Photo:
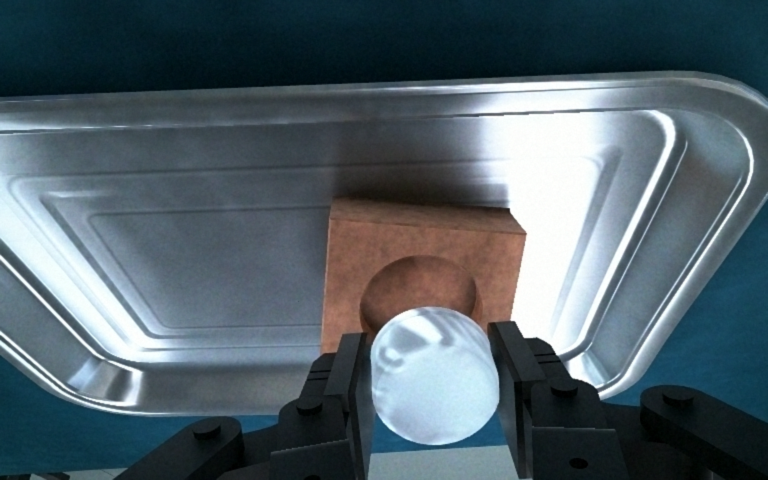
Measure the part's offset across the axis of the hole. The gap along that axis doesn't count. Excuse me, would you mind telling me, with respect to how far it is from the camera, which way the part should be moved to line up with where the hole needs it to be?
Nearer the camera

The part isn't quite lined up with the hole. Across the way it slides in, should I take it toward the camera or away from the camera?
toward

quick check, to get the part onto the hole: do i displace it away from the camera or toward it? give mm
toward the camera, 3 mm

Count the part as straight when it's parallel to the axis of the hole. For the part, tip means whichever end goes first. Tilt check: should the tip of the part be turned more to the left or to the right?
left

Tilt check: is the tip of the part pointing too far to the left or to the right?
right
